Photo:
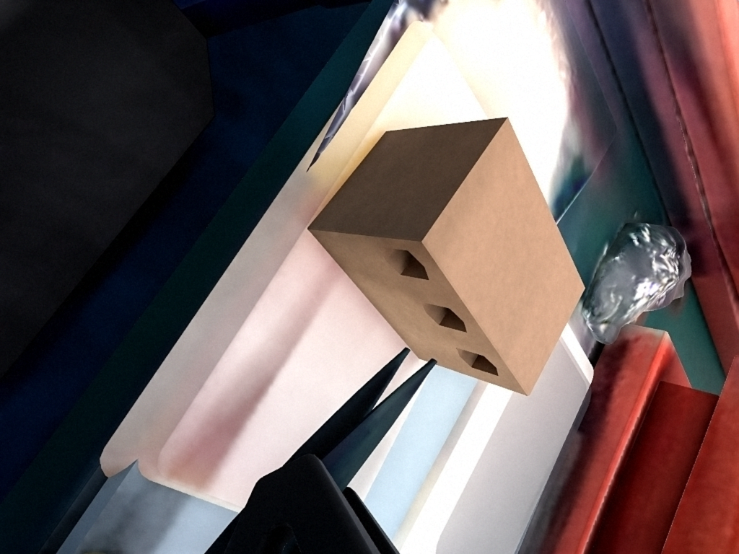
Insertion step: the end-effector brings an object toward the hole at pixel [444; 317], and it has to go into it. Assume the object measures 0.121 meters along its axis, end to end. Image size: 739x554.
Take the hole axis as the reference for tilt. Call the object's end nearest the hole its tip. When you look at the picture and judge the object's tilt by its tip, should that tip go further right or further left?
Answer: The tip should go further left.
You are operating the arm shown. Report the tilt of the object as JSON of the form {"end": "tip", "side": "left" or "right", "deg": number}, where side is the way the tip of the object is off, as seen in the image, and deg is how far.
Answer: {"end": "tip", "side": "right", "deg": 8}
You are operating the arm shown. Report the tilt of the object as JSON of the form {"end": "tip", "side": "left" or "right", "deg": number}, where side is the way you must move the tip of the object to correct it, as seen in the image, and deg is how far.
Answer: {"end": "tip", "side": "left", "deg": 8}
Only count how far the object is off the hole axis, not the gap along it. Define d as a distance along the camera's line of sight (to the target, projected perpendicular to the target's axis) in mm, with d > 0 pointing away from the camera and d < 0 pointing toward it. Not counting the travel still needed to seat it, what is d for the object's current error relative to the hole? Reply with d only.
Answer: -9
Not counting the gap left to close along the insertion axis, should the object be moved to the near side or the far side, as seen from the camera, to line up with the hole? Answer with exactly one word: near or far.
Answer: far
